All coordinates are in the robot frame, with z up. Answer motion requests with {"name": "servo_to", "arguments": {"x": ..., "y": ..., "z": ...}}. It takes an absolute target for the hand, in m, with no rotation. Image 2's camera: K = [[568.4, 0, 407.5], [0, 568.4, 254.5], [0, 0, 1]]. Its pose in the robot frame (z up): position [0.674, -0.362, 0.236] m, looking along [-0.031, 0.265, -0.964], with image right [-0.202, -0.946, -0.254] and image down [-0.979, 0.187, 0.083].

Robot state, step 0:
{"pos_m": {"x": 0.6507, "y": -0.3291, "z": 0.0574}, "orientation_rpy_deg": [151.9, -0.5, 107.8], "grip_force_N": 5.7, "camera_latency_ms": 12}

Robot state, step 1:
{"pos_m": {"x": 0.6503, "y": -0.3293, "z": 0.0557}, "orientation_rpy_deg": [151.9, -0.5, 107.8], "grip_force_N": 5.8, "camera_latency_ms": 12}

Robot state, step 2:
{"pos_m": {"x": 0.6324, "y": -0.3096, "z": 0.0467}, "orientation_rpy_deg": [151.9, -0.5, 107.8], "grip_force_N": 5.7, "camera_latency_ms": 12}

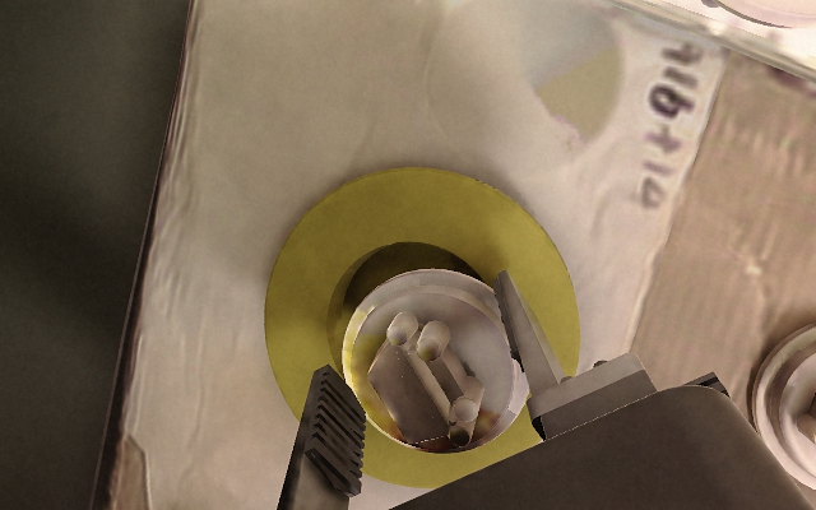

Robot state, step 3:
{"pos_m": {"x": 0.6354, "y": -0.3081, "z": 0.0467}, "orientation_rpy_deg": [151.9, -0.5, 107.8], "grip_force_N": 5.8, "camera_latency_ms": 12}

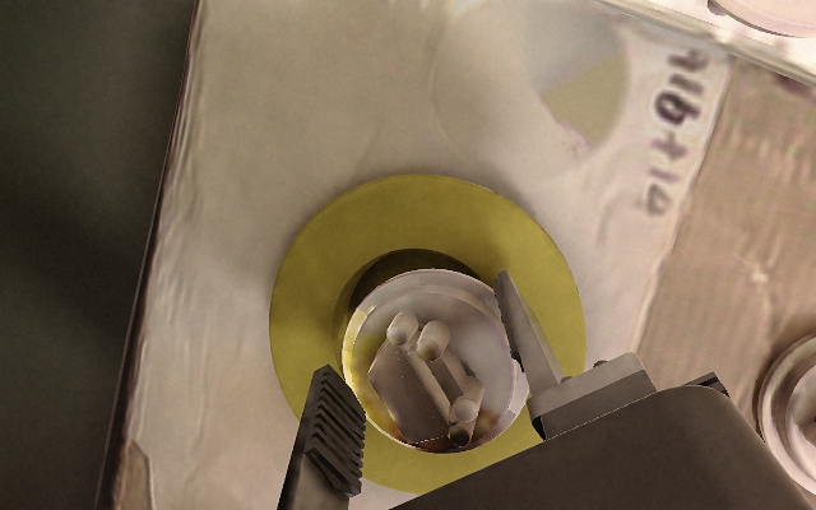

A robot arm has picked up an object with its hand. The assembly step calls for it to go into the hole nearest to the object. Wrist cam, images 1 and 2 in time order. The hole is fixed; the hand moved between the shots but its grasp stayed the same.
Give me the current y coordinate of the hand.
-0.3081 m
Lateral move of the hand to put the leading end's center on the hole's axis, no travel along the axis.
{"name": "servo_to", "arguments": {"x": 0.6408, "y": -0.2967, "z": 0.0467}}
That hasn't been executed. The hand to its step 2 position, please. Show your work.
Now at {"x": 0.6354, "y": -0.3081, "z": 0.0467}
Move by {"x": -0.0030, "y": -0.0015, "z": 0.0000}
x: 0.6354 - 0.0030 = 0.6324
y: -0.3081 - 0.0015 = -0.3096
z: 0.0467 + 0.0000 = 0.0467
So: {"name": "servo_to", "arguments": {"x": 0.6324, "y": -0.3096, "z": 0.0467}}
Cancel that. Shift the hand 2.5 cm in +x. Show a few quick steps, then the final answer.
Now at {"x": 0.6354, "y": -0.3081, "z": 0.0467}
Move by {"x": 0.0250, "y": 0.0000, "z": 0.0000}
x: 0.6354 + 0.0250 = 0.6604
y: -0.3081 + 0.0000 = -0.3081
z: 0.0467 + 0.0000 = 0.0467
So: {"name": "servo_to", "arguments": {"x": 0.6604, "y": -0.3081, "z": 0.0467}}
